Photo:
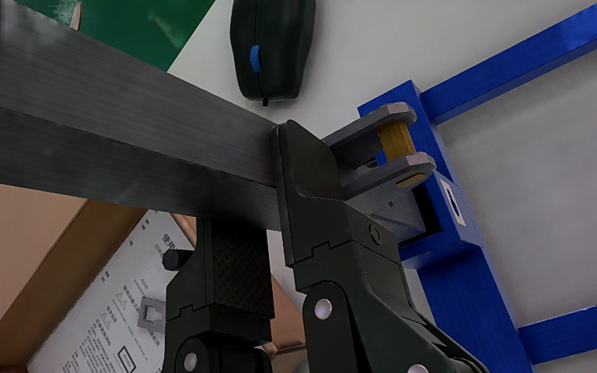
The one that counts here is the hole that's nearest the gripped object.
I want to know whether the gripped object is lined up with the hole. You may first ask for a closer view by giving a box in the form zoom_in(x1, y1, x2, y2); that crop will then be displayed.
zoom_in(300, 140, 480, 320)
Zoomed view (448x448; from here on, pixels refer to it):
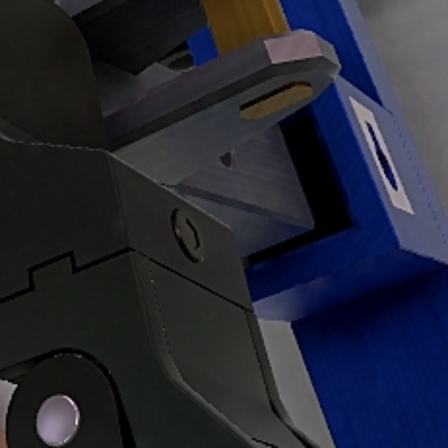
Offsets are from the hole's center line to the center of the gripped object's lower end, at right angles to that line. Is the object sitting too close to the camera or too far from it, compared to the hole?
Too far
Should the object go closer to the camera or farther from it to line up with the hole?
Closer
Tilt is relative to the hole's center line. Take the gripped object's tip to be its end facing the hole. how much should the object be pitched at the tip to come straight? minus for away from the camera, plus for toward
-3.6°
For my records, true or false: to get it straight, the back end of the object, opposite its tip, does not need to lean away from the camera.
True
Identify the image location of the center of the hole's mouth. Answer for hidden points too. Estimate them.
x=271, y=191
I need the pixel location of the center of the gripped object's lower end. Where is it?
x=241, y=193
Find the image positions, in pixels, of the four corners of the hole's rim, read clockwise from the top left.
x=193, y=156, x=308, y=107, x=356, y=227, x=235, y=274
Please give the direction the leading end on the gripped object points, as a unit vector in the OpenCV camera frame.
[0.55, 0.17, 0.82]
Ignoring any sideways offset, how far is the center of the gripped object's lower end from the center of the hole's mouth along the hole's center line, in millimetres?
4.5 mm
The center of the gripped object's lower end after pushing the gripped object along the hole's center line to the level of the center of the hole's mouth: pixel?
x=250, y=197
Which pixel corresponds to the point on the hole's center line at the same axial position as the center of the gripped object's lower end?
x=263, y=187
